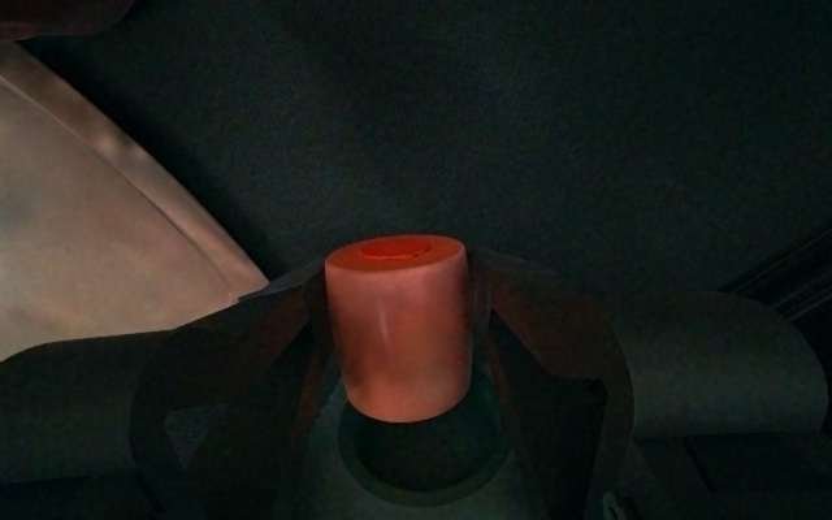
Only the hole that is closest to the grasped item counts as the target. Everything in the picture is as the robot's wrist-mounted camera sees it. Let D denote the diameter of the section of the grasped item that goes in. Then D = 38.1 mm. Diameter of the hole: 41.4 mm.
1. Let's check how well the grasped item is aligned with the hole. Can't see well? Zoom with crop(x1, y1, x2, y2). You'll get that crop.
crop(150, 60, 610, 520)
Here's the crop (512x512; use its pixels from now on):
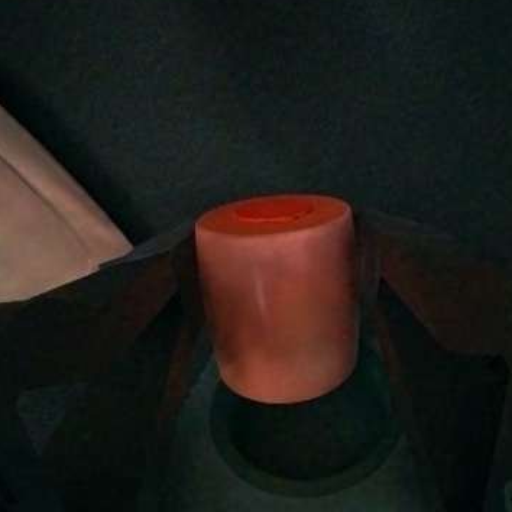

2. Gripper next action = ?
Swing the grasped item's rear end 10 degrees towards the camera, pivoting on its leading end. Move the grasped item 3 mm right and 9 mm towards the camera. Then guide it straight in.

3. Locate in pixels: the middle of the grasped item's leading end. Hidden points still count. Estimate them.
(288, 357)

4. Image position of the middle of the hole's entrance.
(306, 397)

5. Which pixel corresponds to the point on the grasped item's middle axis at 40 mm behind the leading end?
(273, 210)

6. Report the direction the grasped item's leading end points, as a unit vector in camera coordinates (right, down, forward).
[0.08, 0.96, 0.28]

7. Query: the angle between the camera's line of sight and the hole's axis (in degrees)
41 degrees

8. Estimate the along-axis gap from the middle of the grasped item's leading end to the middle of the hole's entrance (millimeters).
6 mm

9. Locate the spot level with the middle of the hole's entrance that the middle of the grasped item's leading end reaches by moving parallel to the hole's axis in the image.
(290, 373)

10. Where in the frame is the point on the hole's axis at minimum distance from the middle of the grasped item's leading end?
(304, 380)

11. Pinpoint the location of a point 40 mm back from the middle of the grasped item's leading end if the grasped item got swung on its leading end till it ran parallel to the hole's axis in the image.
(270, 221)
